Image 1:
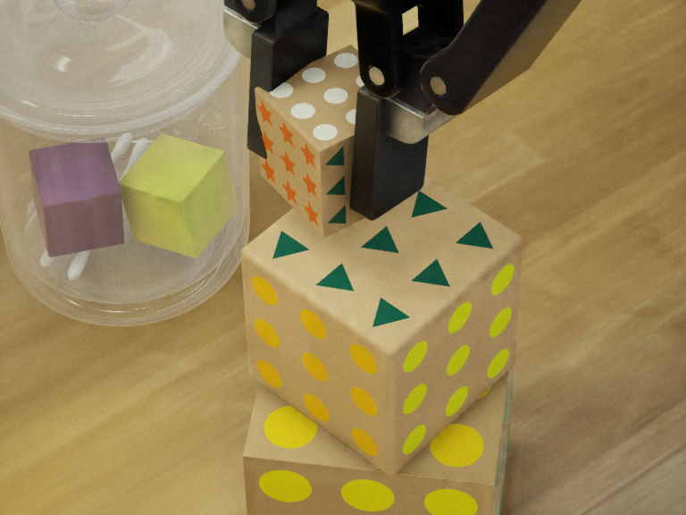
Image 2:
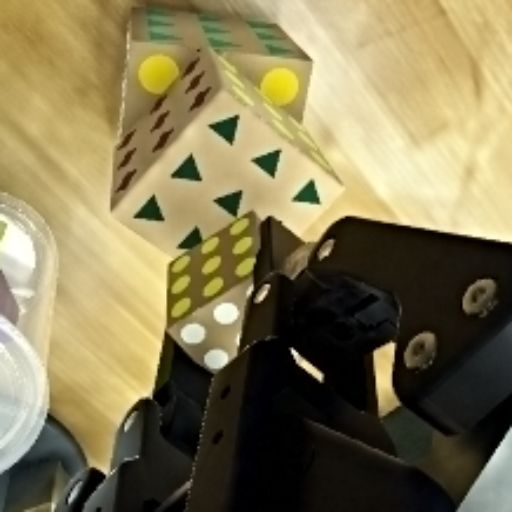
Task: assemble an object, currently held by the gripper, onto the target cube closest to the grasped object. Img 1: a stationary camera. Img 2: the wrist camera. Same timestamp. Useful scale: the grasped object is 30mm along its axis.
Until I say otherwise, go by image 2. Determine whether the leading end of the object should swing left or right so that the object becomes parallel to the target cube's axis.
left
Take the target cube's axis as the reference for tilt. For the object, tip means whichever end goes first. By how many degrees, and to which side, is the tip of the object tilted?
4.0° to the right
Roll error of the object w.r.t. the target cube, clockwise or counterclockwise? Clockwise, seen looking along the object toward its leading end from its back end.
clockwise
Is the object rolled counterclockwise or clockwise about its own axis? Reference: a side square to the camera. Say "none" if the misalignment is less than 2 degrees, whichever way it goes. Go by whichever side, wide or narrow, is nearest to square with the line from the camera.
counterclockwise
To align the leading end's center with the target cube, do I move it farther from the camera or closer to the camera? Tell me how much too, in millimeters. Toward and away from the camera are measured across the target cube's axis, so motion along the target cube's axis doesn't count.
closer, 10.7 mm
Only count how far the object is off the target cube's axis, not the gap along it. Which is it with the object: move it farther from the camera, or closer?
Move it closer to the camera, 10.7 mm.
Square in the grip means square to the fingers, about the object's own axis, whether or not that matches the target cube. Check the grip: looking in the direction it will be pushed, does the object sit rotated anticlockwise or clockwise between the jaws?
It sits rotated clockwise between the jaws.
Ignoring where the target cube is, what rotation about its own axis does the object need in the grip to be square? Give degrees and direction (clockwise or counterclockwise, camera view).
14.0° counterclockwise
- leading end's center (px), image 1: (338, 183)
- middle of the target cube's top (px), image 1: (382, 241)
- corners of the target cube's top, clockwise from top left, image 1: (238, 248), (374, 139), (525, 235), (391, 353)
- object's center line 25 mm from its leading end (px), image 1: (335, 109)
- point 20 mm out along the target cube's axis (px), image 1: (382, 189)
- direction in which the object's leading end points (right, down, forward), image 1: [0.03, 0.71, 0.70]
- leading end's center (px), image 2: (238, 271)
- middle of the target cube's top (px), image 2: (230, 202)
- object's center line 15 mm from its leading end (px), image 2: (243, 303)
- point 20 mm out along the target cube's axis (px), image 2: (240, 234)
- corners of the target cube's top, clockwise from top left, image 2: (224, 86), (347, 189), (235, 303), (107, 215)
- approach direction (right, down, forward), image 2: [-0.15, -0.35, 0.92]
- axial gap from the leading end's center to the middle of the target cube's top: 21.7 mm
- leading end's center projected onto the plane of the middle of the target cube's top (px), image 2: (228, 234)
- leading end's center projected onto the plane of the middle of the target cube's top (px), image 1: (339, 240)
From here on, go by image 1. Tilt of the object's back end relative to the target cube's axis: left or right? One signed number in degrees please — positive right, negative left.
-0.7
